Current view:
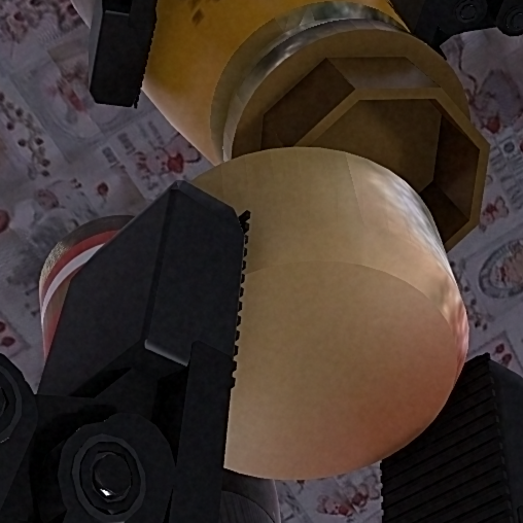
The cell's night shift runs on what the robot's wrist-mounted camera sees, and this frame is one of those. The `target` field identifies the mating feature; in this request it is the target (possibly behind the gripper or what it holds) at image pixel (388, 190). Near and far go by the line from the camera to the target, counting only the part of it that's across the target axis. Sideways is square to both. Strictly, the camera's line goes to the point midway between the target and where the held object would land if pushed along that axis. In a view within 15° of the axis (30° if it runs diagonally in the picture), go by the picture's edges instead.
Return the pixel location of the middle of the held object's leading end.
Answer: (291, 268)
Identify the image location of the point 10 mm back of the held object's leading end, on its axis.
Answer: (301, 335)
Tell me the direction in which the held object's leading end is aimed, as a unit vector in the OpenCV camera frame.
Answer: [-0.09, -0.46, 0.88]
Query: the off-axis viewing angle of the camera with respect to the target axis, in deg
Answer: 34
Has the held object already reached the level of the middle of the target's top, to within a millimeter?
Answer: no
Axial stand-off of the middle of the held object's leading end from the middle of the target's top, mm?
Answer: 9.0 mm
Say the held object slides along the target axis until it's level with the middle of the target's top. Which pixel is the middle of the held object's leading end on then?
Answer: (272, 230)
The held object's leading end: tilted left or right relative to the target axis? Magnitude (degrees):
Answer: 13 deg right
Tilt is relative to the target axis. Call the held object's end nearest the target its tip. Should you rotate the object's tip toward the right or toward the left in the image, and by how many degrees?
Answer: Toward the left, 13°
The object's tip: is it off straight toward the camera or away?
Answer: Toward, by 5°.
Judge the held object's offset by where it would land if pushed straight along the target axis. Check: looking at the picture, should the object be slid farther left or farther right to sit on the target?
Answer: Farther right
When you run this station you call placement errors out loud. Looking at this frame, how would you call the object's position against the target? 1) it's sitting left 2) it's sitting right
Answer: 1
